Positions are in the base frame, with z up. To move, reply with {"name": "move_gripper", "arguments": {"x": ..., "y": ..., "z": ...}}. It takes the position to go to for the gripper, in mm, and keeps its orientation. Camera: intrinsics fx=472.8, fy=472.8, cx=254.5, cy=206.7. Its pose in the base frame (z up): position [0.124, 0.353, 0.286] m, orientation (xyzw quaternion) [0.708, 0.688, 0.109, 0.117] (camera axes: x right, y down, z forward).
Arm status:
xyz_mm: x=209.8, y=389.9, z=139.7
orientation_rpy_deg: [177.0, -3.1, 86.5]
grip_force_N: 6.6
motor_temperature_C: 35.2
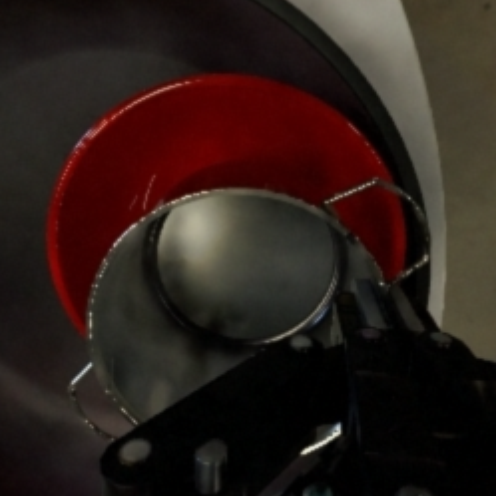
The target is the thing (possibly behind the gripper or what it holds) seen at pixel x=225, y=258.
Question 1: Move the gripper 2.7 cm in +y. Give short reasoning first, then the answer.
Now at x=209.8, y=389.9, z=139.7
Move by x=0.0, y=27.0, z=0.0
x: 209.8 + 0.0 = 209.8
y: 389.9 + 27.0 = 416.9
z: 139.7 + 0.0 = 139.7
Answer: {"name": "move_gripper", "arguments": {"x": 209.8, "y": 416.9, "z": 139.7}}

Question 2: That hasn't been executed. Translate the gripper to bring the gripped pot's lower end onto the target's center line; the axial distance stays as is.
{"name": "move_gripper", "arguments": {"x": 210.9, "y": 380.9, "z": 139.7}}
